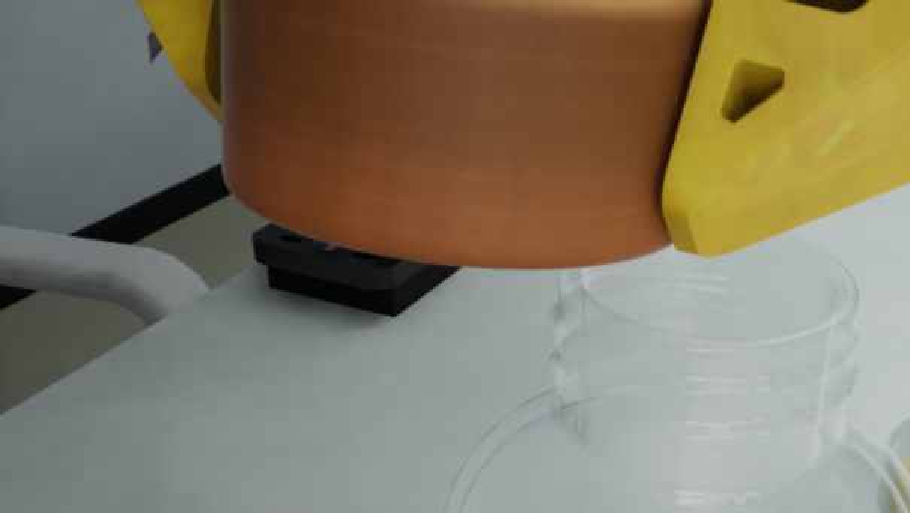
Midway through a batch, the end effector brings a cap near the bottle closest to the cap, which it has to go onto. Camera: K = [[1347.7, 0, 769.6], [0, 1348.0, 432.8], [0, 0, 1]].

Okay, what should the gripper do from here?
Swing the cap's tail end 4° to the left and 7° nearer to the camera, pivoting on its bottom. Shift the cap 27.9 mm to the right and 2.9 mm further from the camera. Then slide it straight on.

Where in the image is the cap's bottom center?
[465, 200]

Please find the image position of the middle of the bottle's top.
[711, 274]

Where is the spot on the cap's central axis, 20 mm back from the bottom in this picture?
[477, 12]

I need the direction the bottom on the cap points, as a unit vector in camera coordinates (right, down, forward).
[-0.16, 0.90, 0.40]

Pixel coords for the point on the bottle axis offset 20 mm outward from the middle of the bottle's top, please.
[725, 108]

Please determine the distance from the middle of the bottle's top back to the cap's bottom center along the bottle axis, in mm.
8.8 mm

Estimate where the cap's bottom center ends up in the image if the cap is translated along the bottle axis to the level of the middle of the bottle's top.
[466, 273]

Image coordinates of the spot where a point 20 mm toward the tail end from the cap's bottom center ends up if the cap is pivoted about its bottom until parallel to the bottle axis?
[461, 15]
